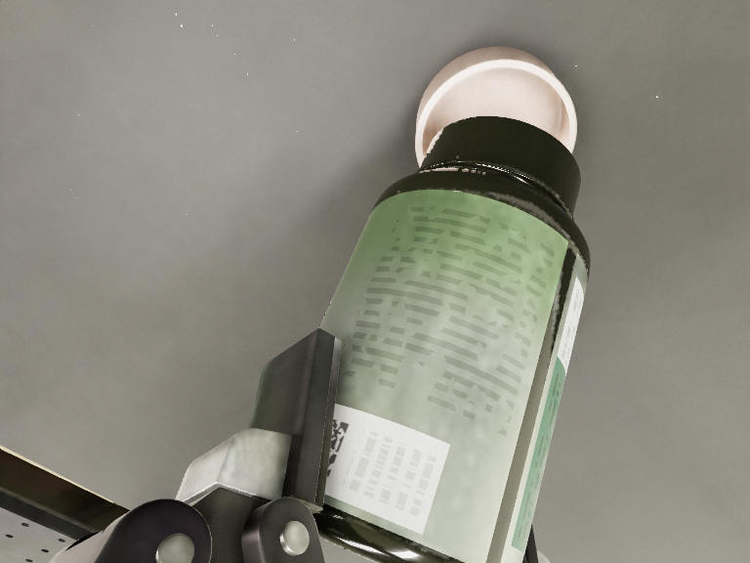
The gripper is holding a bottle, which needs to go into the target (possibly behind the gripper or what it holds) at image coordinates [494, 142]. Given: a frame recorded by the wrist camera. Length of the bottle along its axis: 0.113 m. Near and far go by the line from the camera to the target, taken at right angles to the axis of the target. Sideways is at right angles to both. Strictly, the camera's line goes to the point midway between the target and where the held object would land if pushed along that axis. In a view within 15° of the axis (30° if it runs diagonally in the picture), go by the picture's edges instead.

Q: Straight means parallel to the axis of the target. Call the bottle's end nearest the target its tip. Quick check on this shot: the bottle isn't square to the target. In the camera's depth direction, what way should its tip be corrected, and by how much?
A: Away from the camera, 18°
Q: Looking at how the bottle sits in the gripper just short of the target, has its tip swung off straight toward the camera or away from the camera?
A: Its tip has swung 18° toward the camera.
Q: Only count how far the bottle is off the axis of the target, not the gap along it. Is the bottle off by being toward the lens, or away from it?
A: Away from the lens, 1.9 mm.
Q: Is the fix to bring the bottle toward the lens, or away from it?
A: Toward the lens, 1.9 mm.
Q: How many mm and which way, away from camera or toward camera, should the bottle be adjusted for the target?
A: 1.9 mm toward the camera.
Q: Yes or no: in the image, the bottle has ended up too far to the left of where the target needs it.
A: Yes
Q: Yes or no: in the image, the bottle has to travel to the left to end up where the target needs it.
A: No
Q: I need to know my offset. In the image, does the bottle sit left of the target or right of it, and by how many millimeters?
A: Left of it, 0.8 mm
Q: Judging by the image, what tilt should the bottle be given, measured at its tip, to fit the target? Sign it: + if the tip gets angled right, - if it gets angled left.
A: -27°
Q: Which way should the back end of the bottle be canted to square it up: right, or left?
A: It should be canted right.
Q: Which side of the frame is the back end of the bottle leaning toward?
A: Left
